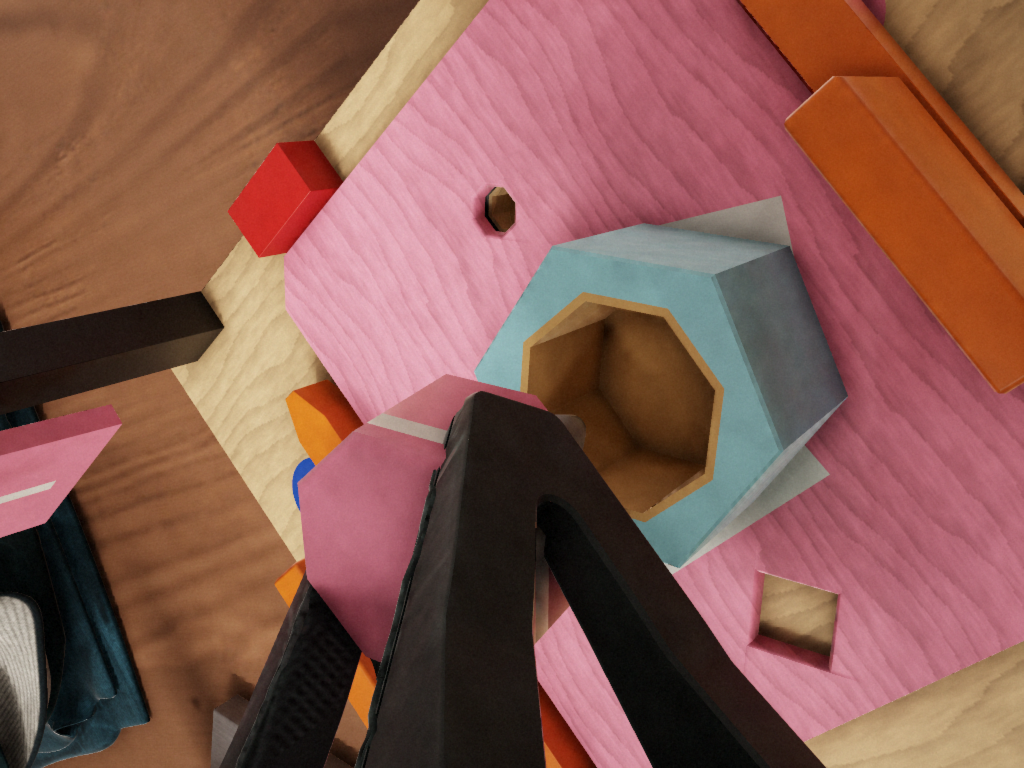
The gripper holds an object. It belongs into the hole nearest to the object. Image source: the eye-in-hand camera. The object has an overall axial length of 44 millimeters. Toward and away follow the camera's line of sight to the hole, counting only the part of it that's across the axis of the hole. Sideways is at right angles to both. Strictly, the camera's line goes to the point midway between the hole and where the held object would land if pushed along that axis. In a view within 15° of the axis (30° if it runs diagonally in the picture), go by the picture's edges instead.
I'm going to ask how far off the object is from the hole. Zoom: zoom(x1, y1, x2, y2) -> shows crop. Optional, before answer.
zoom(300, 170, 800, 670)
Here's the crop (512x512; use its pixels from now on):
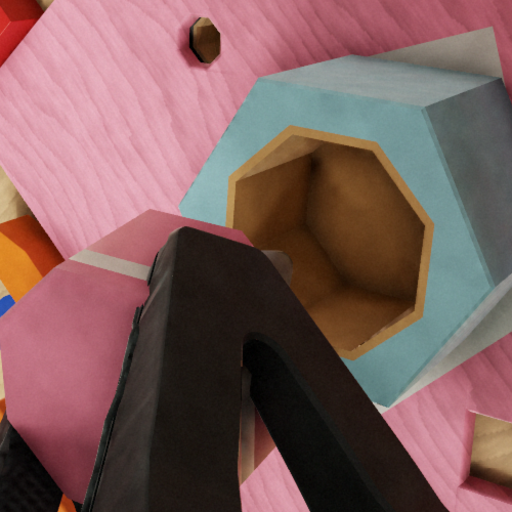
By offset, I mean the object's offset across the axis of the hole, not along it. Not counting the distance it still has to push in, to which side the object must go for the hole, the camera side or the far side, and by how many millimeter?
To the far side, 1.5 mm.
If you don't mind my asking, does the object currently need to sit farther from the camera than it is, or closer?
farther
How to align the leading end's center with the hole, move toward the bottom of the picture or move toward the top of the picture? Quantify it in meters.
0.0004 m down
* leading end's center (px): (281,263)
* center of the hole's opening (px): (321,244)
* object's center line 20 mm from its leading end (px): (210,321)
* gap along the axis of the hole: 0.0147 m
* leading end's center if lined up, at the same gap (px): (275,269)
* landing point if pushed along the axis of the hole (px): (327,238)
